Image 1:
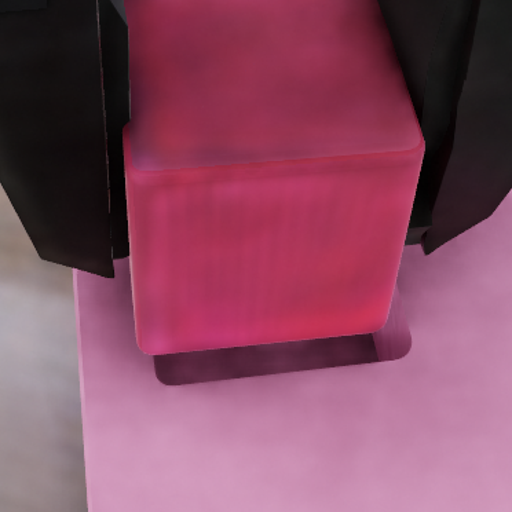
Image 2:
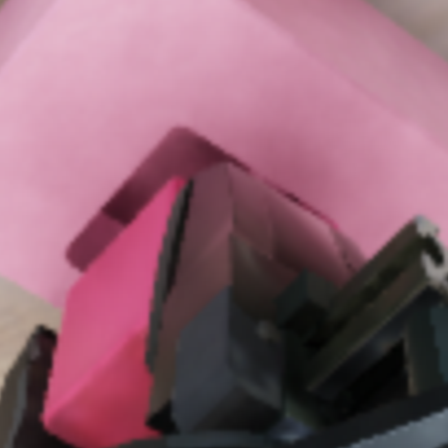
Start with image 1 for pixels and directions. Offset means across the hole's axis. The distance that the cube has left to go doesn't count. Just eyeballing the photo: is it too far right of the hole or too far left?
It's too far left.

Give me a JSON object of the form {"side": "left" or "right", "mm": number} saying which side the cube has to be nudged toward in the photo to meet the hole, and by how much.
{"side": "right", "mm": 2.6}

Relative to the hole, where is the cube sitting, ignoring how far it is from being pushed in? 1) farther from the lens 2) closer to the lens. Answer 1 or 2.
2
